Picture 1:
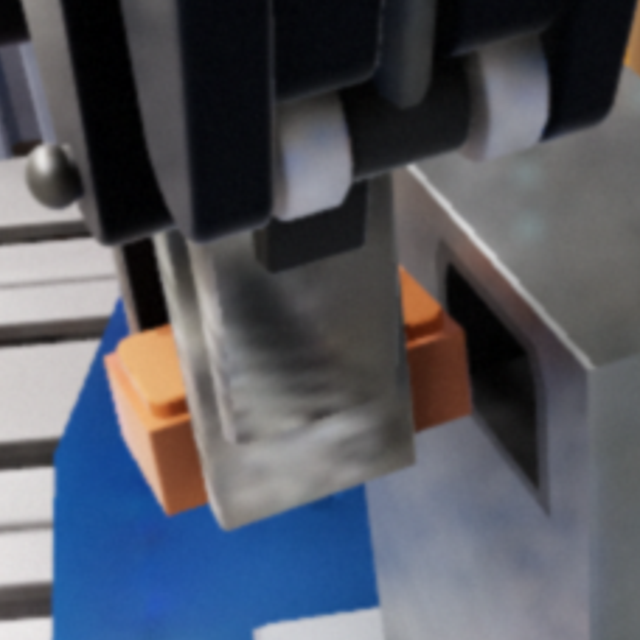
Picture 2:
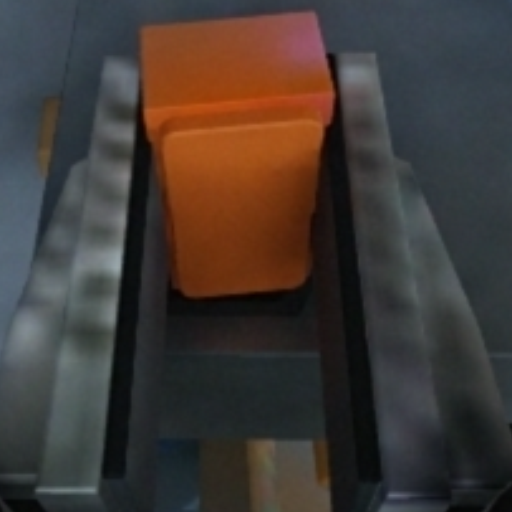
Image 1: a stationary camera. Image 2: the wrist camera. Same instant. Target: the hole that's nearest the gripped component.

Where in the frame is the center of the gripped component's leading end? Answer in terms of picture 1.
[435, 329]
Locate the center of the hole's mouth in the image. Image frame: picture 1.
[490, 371]
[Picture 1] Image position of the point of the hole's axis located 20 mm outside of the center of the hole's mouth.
[305, 431]
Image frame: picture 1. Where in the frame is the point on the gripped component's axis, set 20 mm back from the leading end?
[248, 389]
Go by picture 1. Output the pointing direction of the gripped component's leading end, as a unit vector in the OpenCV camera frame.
[0.91, -0.31, 0.29]
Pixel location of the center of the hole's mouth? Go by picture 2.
[206, 238]
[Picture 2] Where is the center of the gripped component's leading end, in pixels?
[237, 252]
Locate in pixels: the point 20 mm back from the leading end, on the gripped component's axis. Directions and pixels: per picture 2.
[235, 149]
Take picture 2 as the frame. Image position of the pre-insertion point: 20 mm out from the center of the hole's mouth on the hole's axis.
[202, 138]
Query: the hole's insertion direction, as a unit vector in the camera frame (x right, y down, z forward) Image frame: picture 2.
[0.02, 0.63, 0.77]
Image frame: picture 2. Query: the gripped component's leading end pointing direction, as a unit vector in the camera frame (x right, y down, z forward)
[0.04, 0.63, 0.78]
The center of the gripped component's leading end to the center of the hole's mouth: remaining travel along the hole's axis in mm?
4 mm
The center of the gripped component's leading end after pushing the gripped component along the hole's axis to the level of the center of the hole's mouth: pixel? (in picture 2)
[237, 269]
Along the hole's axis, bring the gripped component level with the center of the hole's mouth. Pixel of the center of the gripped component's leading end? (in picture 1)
[472, 318]
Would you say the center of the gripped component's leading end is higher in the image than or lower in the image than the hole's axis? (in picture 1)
Higher
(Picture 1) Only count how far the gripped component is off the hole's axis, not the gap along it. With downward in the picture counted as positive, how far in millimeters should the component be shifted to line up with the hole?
+6 mm
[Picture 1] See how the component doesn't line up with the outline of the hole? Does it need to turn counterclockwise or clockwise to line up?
clockwise
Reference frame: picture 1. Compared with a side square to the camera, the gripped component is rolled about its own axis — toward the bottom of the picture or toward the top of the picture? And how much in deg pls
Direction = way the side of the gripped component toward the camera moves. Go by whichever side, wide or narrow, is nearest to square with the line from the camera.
32.2° down
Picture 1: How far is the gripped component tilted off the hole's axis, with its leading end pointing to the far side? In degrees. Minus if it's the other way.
1.2
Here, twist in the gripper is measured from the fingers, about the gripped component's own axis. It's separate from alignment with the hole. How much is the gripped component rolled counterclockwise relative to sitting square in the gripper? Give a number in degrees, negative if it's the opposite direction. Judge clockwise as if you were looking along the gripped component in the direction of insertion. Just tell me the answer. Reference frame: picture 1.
6.1
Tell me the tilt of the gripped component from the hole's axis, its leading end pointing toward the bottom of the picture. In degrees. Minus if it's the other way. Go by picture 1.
-0.1
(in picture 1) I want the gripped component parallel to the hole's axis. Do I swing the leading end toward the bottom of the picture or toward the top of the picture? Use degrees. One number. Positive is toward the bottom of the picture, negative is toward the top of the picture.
0.1
